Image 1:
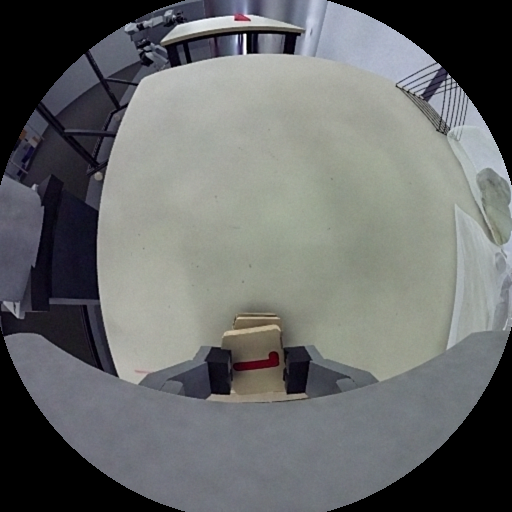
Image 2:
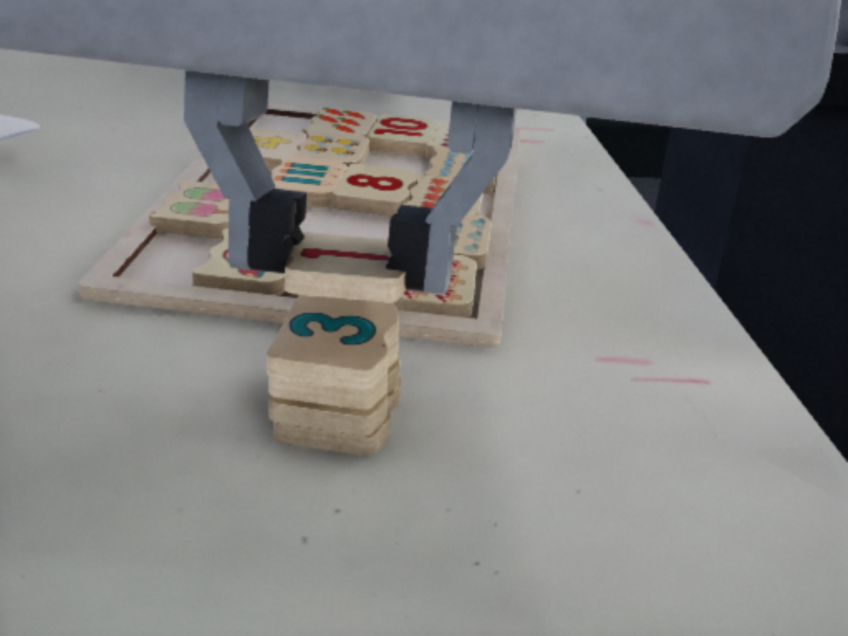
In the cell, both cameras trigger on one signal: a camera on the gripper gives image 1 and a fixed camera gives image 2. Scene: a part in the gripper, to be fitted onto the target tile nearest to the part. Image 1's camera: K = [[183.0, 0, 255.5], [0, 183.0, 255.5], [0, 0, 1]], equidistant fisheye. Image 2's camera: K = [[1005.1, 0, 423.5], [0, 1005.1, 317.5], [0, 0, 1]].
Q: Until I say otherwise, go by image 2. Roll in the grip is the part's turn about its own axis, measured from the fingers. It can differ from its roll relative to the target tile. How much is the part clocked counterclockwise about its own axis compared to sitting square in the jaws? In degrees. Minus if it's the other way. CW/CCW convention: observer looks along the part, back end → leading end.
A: 9
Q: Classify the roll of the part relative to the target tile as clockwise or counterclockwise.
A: Counterclockwise
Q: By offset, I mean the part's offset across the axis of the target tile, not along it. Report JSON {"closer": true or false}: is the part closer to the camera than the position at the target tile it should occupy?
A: {"closer": false}
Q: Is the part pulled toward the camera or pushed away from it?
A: pushed
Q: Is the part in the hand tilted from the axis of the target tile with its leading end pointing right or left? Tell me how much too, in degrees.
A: Left, 2°
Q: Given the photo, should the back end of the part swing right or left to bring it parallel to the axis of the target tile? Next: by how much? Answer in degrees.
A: Left, 2°
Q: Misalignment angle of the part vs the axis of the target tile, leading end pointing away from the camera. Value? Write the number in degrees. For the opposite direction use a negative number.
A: -10
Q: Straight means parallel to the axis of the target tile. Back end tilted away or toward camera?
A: away
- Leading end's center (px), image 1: [254, 360]
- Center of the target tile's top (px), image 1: [257, 348]
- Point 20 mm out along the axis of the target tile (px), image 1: [258, 361]
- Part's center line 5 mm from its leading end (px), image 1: [254, 365]
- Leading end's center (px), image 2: [347, 276]
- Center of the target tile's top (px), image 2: [338, 328]
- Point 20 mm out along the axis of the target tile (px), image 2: [340, 256]
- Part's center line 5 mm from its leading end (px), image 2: [349, 257]
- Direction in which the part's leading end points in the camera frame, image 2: [-0.10, 0.94, 0.32]
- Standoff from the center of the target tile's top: 13.9 mm
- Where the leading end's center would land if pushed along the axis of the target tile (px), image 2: [345, 326]
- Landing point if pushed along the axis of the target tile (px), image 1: [254, 351]
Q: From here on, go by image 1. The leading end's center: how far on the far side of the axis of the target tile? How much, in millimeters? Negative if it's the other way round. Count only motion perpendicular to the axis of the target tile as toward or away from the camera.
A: 1.6
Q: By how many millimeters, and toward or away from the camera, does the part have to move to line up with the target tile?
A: 1.6 mm toward the camera.
